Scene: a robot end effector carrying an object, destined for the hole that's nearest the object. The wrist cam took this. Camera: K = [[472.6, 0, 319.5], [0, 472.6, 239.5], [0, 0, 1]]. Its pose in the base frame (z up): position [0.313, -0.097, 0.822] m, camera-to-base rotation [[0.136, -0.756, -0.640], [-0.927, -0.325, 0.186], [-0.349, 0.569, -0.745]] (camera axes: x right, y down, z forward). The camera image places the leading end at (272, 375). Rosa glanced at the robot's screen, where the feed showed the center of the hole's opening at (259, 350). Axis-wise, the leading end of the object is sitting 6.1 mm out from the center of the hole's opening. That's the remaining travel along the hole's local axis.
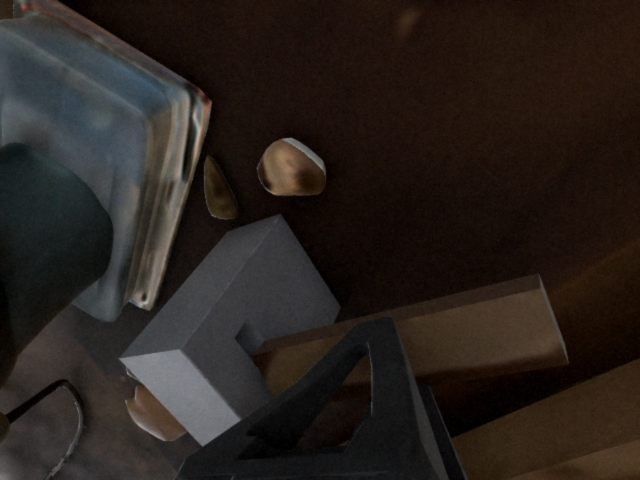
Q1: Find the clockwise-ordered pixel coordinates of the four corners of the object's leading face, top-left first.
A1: (264, 340), (290, 393), (279, 410), (251, 355)
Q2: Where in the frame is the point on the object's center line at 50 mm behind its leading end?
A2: (377, 353)
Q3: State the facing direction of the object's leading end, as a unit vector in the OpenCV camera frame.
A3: [-0.84, 0.29, 0.45]
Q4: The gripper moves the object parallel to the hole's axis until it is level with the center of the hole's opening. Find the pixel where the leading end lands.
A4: (261, 376)
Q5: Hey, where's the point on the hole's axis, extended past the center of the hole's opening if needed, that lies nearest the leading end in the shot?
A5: (269, 349)
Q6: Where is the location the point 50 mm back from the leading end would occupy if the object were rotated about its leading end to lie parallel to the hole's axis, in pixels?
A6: (374, 365)
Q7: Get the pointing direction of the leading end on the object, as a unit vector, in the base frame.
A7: [-0.62, 0.77, 0.12]
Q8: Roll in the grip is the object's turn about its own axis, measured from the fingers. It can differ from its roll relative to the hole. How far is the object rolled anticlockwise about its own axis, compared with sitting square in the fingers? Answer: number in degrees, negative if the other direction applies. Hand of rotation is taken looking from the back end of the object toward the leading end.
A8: -12
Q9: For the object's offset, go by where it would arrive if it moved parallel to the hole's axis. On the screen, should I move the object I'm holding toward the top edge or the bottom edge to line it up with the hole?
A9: top
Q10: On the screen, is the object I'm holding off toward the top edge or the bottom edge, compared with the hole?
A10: bottom
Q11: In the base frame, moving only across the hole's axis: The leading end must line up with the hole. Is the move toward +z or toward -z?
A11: -z
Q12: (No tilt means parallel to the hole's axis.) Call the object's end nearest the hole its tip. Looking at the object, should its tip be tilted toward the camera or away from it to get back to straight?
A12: away
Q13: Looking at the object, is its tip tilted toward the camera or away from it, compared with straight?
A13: toward
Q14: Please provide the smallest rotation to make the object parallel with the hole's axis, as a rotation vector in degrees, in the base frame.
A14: [-5, -4, 0]
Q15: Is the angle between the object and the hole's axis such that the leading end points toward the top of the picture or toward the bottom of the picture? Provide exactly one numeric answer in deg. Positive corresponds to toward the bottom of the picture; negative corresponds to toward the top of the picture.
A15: 5
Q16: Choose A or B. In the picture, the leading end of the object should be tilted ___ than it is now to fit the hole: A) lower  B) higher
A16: B
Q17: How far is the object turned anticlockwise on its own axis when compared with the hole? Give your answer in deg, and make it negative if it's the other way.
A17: -14
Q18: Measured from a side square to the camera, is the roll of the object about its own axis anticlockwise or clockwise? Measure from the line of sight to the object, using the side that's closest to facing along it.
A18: anticlockwise
